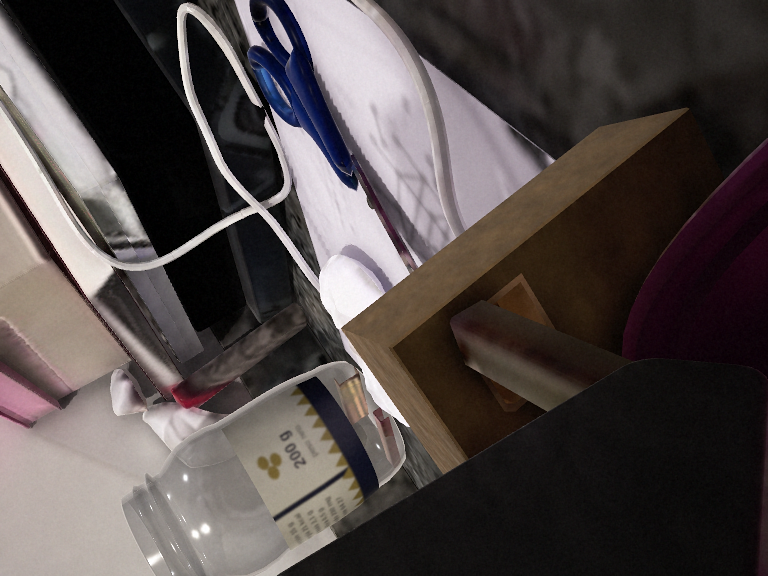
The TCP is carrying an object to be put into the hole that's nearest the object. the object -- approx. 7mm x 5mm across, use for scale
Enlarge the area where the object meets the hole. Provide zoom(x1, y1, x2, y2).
zoom(280, 70, 660, 450)
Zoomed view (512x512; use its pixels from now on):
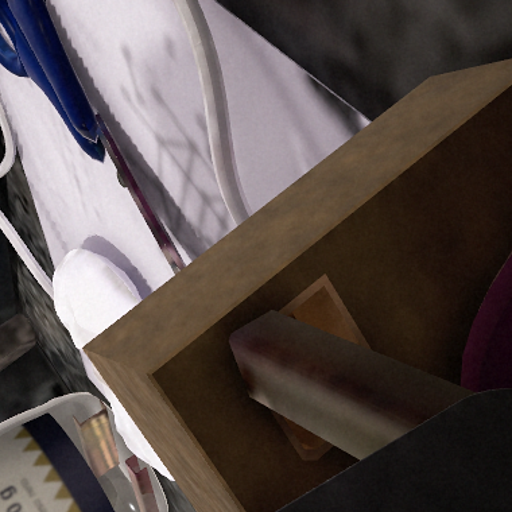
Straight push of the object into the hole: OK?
Not yet. Tilt the object's back end 6 degrees toward the top of the picture and 6 degrees toward the viewer, pivoting on its leading end. Turn it 9 degrees anticlockwise, as seen from its back end. Move the object 6.7 mm away from the viewer. Then guide it straight in.
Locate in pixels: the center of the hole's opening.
(316, 371)
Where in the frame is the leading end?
(261, 355)
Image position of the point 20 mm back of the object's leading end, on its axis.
(405, 426)
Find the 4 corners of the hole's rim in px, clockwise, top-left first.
(241, 352), (324, 285), (386, 388), (309, 456)
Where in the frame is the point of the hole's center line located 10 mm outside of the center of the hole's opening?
(377, 387)
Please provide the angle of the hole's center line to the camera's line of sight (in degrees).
32 degrees
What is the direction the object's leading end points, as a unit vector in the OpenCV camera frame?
[-0.41, -0.20, 0.89]
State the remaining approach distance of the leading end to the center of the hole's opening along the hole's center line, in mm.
1.3 mm
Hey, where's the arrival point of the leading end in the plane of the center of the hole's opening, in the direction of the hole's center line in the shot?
(255, 353)
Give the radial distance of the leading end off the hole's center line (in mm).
6.7 mm
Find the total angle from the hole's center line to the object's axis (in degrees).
9 degrees
